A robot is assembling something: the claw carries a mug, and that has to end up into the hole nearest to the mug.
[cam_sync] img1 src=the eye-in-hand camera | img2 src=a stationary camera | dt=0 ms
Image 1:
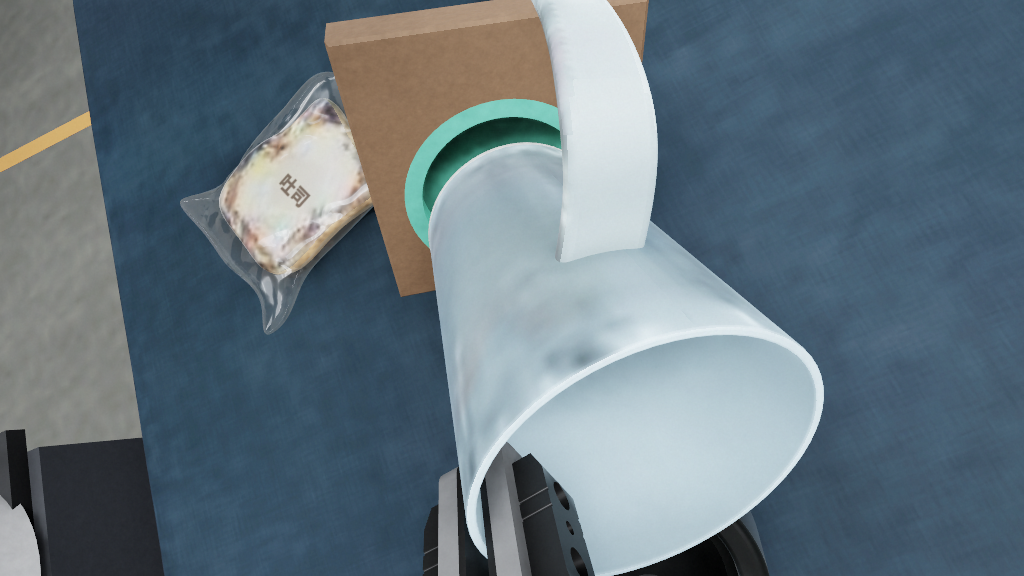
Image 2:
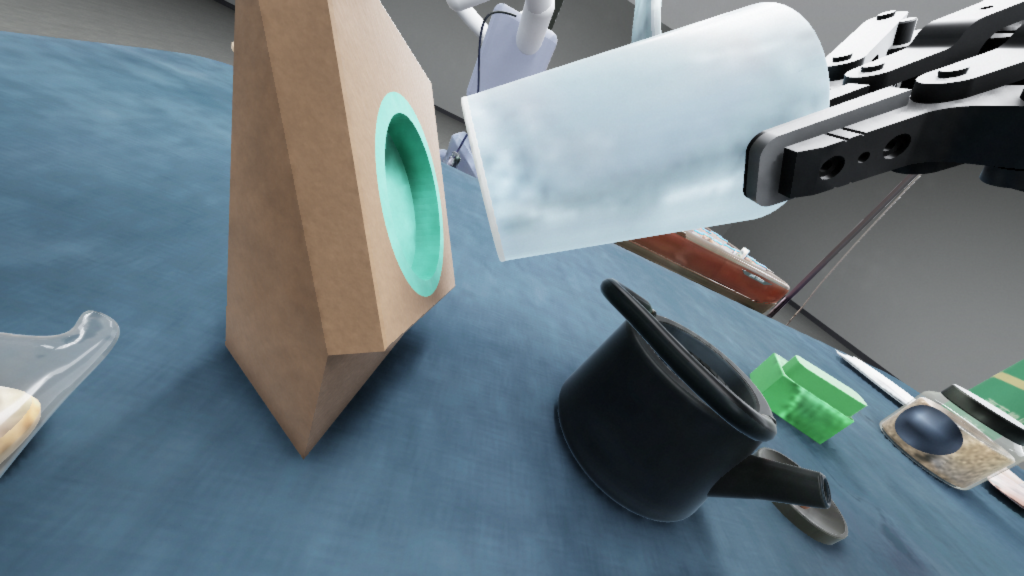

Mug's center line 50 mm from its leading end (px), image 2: [603, 157]

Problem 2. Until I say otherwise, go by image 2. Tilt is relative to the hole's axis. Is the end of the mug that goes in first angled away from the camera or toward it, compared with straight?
toward
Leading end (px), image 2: [481, 185]
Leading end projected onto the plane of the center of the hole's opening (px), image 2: [417, 191]

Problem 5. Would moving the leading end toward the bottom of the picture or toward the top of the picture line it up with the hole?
Down
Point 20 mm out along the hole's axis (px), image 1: [516, 225]

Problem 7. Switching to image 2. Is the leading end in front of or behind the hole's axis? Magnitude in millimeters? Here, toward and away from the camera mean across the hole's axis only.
In front, 0.4 mm

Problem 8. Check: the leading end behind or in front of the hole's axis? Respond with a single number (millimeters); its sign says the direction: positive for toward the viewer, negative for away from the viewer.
0.4
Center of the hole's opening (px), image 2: [418, 201]
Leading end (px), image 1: [517, 228]
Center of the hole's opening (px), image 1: [505, 194]
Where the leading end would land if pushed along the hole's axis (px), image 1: [502, 186]

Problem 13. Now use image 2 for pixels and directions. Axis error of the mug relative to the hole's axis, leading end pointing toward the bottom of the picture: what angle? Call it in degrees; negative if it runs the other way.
8
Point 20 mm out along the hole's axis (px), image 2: [467, 197]
